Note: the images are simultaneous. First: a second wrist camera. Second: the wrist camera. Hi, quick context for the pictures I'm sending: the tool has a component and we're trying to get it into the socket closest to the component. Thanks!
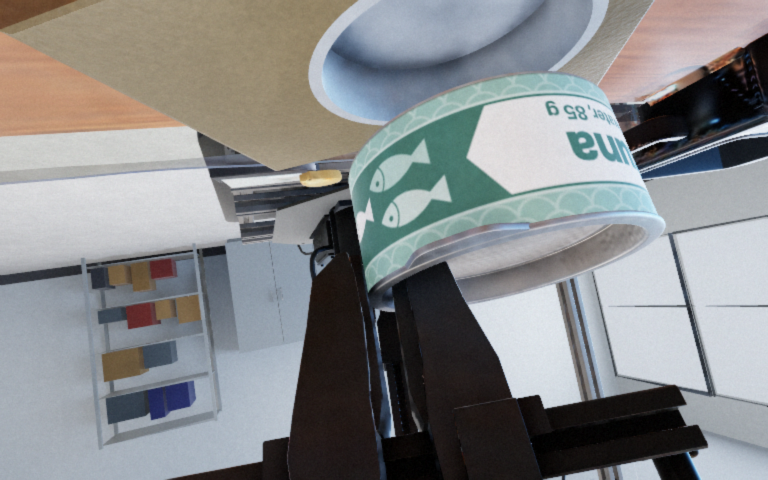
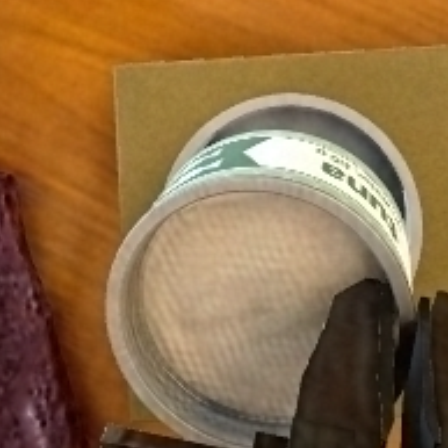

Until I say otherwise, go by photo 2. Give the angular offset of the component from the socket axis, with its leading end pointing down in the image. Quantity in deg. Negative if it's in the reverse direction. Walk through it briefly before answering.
Leading end at (279, 251)
30 mm back along its center line: (258, 322)
If it were straight, that would be at (265, 291)
The difference has a component of 32.1 px down in the image
At about 4.86 px/mm, that's 32.1 / 4.86 = 6.6 mm
Its back end leans asin(6.6 / 30) = 13° that way, so its leading end points up in the image
Answer: -13

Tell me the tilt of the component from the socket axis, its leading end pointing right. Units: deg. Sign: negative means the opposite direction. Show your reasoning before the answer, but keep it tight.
Leading end at (279, 251)
30 mm back along its center line: (258, 322)
If it were straight, that would be at (265, 291)
The difference has a component of 7.6 px left
At about 4.77 px/mm, that's 7.6 / 4.77 = 1.6 mm
Its back end leans asin(1.6 / 30) = 3° that way, so its leading end points right
Answer: 3

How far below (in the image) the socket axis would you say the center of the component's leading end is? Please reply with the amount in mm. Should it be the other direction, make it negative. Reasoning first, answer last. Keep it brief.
Leading end at (279, 251), socket at (289, 226)
Gap along the axis ≈ 25.9 mm
Pushed straight in, it lands at (287, 226)
Its miss has a component of 0.5 px up in the image
Scale that way ≈ 3.57 px/mm
Offset = 0.5 / 3.57 = 0.1 mm
Answer: -0.1
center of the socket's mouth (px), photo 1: (450, 65)
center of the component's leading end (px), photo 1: (470, 158)
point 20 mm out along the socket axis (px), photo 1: (464, 137)
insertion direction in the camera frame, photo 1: [-0.17, -0.98, 0.11]
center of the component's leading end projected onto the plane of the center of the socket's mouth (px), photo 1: (451, 65)

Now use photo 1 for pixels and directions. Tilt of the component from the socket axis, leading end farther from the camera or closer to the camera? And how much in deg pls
farther, 12 deg

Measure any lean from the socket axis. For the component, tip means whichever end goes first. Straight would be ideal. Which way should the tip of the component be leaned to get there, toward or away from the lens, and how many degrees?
Toward the lens, 12°
